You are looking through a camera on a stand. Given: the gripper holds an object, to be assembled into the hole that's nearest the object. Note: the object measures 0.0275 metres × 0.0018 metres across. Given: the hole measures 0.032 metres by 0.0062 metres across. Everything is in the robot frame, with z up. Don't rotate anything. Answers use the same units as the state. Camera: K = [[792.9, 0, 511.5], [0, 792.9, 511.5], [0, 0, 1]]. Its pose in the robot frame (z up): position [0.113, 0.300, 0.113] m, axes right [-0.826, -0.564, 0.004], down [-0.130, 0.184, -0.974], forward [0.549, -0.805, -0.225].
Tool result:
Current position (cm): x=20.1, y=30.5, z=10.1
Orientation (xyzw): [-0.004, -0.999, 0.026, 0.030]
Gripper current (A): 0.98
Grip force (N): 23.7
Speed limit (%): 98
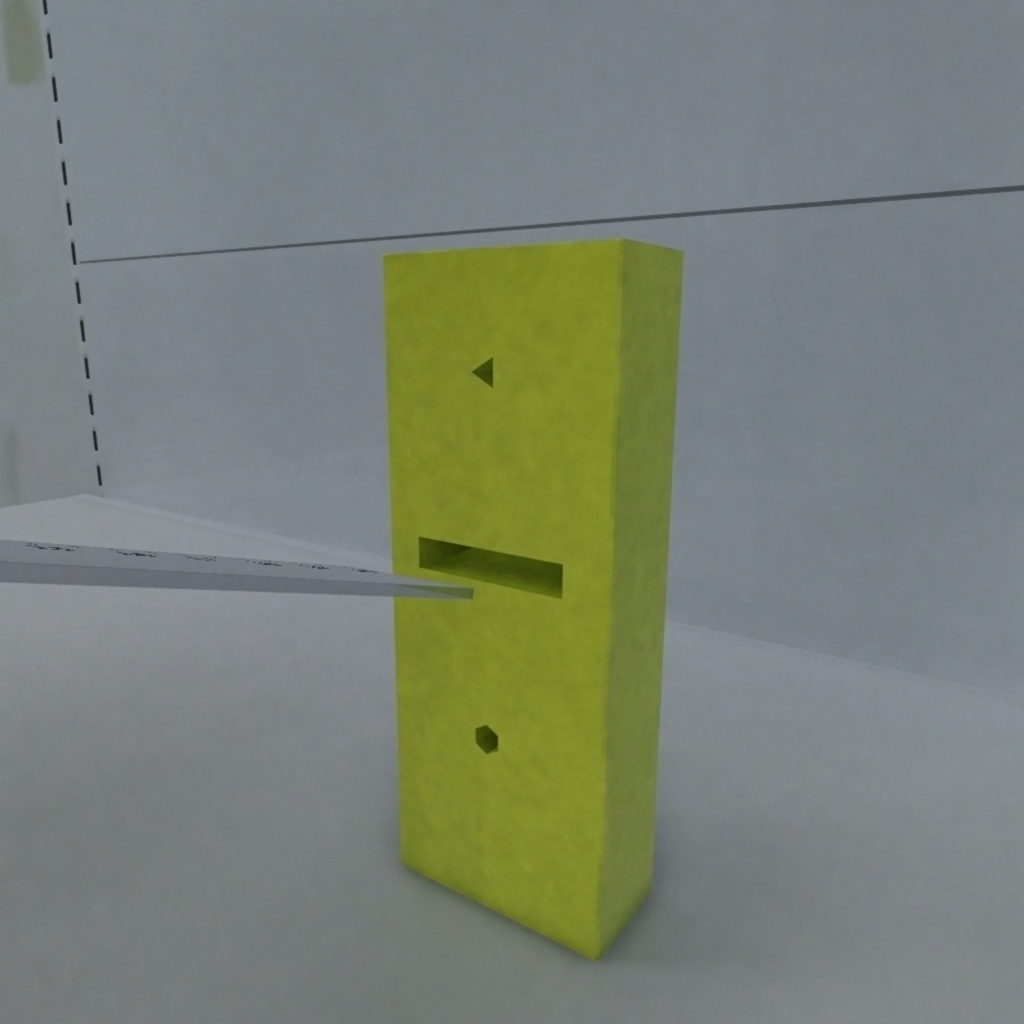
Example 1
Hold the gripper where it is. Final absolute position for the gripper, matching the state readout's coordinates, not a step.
x=20.1, y=30.5, z=10.1
